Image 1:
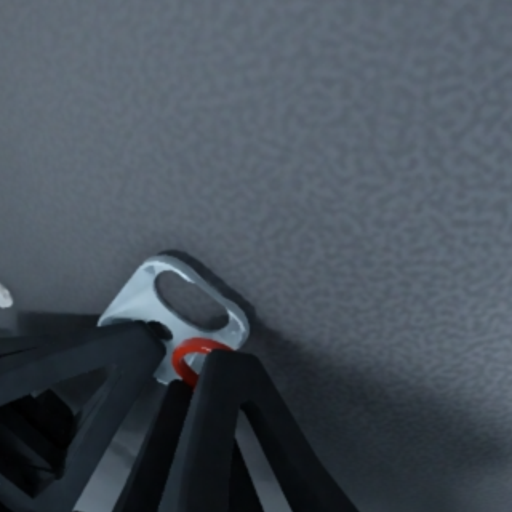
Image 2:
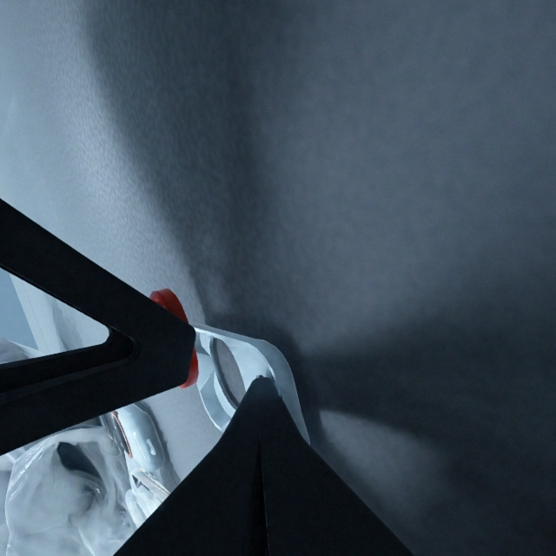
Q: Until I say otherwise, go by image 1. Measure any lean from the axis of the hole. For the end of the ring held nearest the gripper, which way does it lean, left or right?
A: right
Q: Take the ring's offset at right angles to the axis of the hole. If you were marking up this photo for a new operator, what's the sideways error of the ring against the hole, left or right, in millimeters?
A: Right, 20.1 mm
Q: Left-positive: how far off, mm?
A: -20.1 mm
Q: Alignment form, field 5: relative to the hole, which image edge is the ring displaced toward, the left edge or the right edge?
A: Right edge
